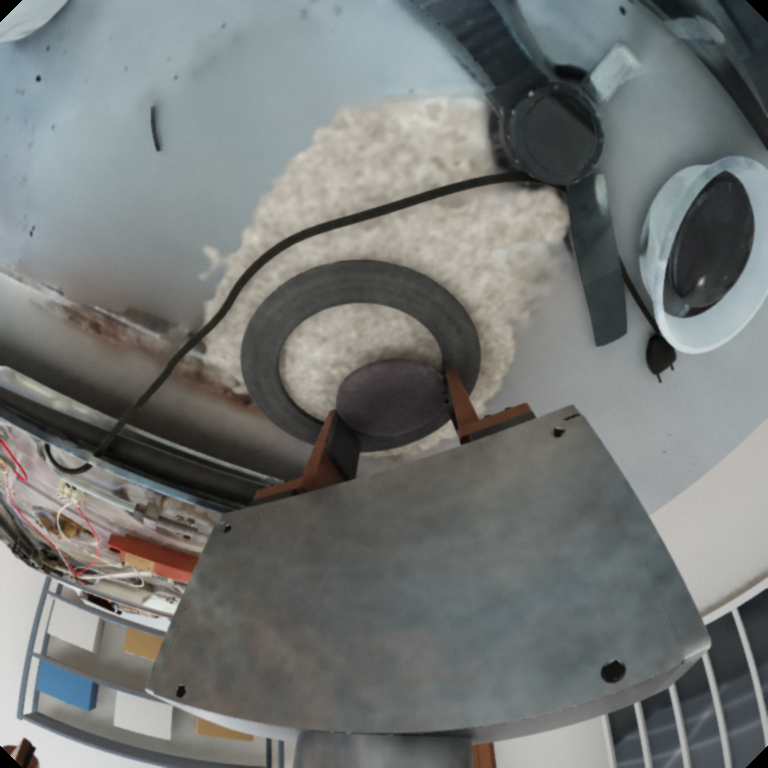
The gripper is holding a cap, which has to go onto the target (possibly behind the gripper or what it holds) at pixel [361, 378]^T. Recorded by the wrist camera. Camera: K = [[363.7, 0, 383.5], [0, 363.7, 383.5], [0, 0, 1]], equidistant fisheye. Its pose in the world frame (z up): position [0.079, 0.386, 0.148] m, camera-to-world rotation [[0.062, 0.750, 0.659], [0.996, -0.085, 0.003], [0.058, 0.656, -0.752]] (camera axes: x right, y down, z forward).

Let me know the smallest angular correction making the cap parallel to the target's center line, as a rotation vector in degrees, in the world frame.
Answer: [2, -6, 0]
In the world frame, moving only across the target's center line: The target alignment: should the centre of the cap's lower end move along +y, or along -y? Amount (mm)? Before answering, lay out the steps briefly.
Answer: Move right ≈ -15.0 mm, along [0.03, 1.00, 0.00]
Move to the far side ≈ -10.9 mm, along [1.00, -0.03, 0.00]
y: -15.0 × 1.0 + -10.9 × -0.03 = -14.7 mm
Final answer: -y, 14.7 mm
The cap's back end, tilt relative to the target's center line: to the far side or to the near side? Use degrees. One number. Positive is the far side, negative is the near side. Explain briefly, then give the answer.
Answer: Leading end at x=391, y=397
10 mm back along its center line: x=393, y=412
If it were straight, that would be at x=392, y=410
The difference has a component of 1.4 px to the far side
At about 1.38 px/mm, that's 1.4 / 1.38 = 1.0 mm
Its back end leans asin(1.0 / 10) = 6° that way, so its leading end points to the near side
Final answer: +6
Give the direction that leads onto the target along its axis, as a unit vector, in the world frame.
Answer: [0.00, 0.00, -1.00]
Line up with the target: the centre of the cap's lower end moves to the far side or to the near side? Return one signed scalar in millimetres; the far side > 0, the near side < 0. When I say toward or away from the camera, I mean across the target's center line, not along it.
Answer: -10.9
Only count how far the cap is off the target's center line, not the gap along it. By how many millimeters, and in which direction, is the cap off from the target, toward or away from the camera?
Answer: 10.9 mm away from the camera
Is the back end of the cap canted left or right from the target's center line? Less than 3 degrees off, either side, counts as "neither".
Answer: neither
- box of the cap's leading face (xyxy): [335, 356, 445, 430]
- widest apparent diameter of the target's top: 237 px
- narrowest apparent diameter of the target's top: 187 px
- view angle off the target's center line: 40 degrees
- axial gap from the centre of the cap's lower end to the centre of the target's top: 3.6 mm
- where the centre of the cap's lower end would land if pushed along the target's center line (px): x=390, y=392
